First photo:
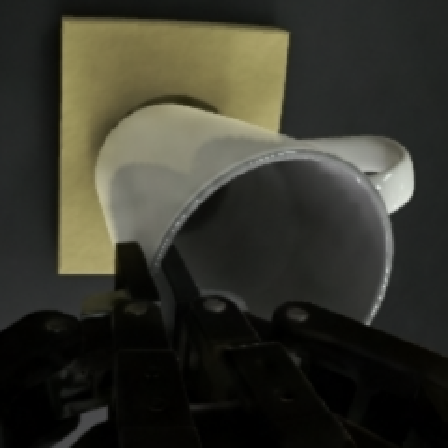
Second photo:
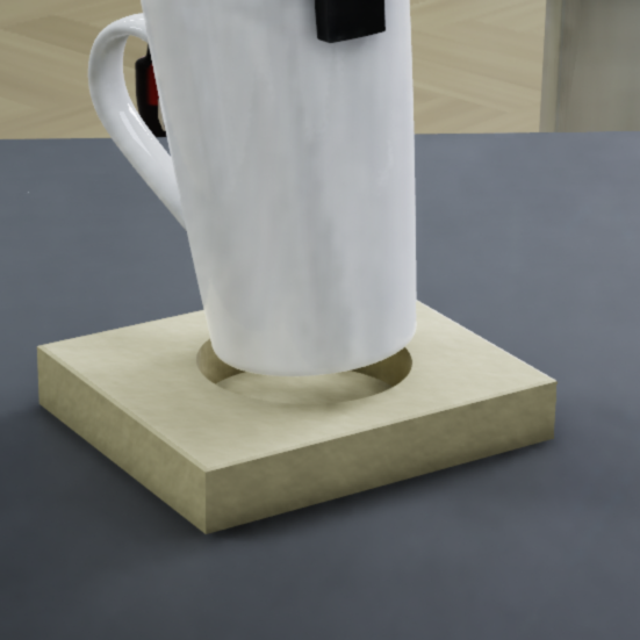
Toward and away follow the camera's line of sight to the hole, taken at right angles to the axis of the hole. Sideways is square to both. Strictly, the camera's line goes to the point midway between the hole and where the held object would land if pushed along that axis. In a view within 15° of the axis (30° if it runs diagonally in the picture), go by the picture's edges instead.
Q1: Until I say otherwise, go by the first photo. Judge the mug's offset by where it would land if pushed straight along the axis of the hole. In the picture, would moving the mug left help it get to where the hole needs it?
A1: No

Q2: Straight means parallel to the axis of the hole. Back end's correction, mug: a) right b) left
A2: b

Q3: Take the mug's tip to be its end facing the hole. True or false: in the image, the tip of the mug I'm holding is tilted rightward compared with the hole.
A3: False

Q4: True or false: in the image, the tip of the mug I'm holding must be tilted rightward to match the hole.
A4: True
